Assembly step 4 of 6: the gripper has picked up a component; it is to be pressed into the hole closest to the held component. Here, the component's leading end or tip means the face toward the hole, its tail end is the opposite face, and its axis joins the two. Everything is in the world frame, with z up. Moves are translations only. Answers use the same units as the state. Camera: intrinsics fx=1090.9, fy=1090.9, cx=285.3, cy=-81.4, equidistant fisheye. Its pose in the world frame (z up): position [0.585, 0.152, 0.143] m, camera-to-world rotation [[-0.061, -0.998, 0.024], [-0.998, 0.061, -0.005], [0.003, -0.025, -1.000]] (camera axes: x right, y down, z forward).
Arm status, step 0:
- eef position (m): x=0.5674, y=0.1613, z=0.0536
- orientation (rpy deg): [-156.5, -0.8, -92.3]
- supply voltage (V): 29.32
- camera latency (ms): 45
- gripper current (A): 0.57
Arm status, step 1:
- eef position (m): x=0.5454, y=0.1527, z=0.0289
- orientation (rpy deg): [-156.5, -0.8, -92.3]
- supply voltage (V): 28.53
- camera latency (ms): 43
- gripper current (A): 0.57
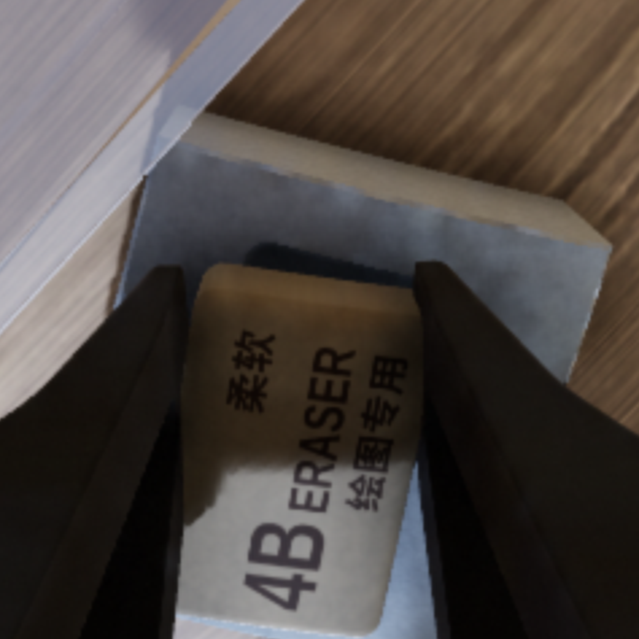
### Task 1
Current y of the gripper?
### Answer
0.1527 m
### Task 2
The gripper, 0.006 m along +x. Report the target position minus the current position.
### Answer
x=0.0060, y=0.0000, z=0.0000
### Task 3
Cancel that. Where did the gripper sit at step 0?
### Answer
x=0.5674, y=0.1613, z=0.0536
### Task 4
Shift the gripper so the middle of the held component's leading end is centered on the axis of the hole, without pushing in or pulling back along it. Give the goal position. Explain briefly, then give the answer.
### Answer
Now at x=0.5454, y=0.1527, z=0.0289
Move by x=0.0000, y=-0.0028, z=0.0000
x: 0.5454 + 0.0000 = 0.5454
y: 0.1527 - 0.0028 = 0.1499
z: 0.0289 + 0.0000 = 0.0289
=> x=0.5454, y=0.1499, z=0.0289
